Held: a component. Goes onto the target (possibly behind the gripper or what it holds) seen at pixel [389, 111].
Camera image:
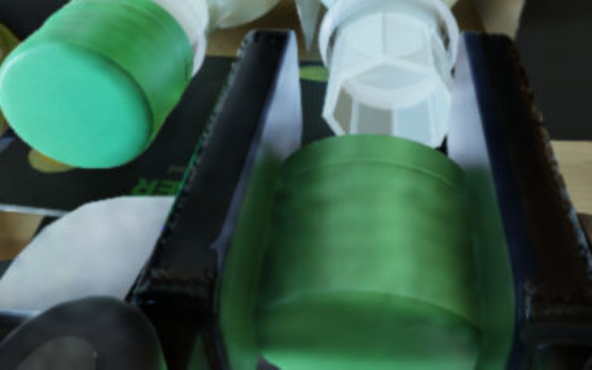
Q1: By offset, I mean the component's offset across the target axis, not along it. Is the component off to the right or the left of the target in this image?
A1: The left
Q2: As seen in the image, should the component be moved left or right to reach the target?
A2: Right
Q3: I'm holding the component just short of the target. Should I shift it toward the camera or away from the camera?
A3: I should shift it toward the camera.
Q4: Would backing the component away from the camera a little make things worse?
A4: Yes
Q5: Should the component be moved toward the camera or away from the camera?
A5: toward the camera
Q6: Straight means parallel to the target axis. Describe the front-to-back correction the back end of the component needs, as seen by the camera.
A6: Leaning toward the camera
